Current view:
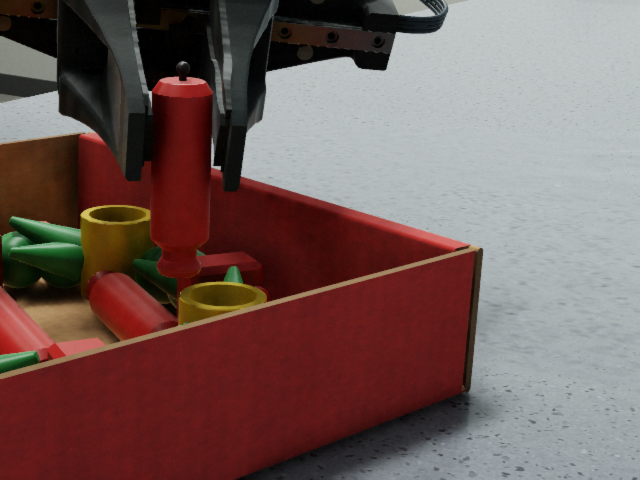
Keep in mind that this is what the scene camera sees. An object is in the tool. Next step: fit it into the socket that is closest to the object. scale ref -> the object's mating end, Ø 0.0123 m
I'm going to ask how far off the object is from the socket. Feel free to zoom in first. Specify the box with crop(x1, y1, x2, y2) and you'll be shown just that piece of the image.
crop(30, 80, 320, 370)
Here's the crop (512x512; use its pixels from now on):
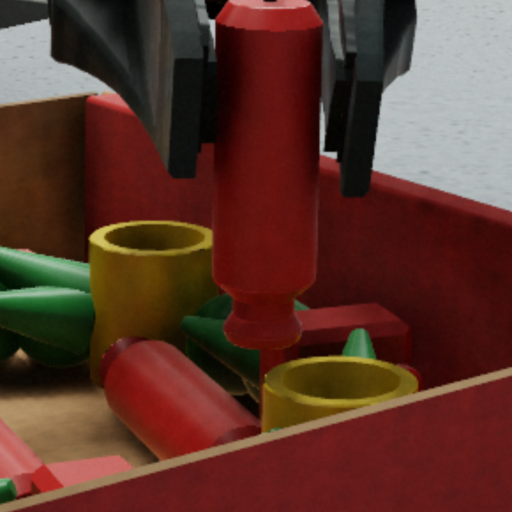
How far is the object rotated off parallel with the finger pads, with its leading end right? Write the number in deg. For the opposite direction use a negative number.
1
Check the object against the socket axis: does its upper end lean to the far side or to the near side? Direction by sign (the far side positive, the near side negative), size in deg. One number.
0
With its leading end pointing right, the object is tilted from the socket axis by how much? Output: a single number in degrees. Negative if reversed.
0
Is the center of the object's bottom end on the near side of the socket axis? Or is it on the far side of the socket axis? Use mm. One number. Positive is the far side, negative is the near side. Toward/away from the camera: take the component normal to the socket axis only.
3.9
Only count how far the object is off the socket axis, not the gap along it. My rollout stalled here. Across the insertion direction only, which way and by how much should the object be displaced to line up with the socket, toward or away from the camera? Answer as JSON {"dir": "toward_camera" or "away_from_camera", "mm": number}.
{"dir": "toward_camera", "mm": 3.9}
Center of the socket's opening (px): [340, 380]
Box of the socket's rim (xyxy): [281, 361, 400, 399]
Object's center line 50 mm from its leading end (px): [269, 20]
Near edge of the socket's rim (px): [341, 399]
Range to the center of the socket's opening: 36.7 cm
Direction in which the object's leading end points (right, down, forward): [-0.05, 0.96, 0.28]
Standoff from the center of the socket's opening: 5.1 mm
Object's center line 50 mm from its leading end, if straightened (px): [267, 20]
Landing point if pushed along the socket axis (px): [262, 370]
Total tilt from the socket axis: 0 degrees
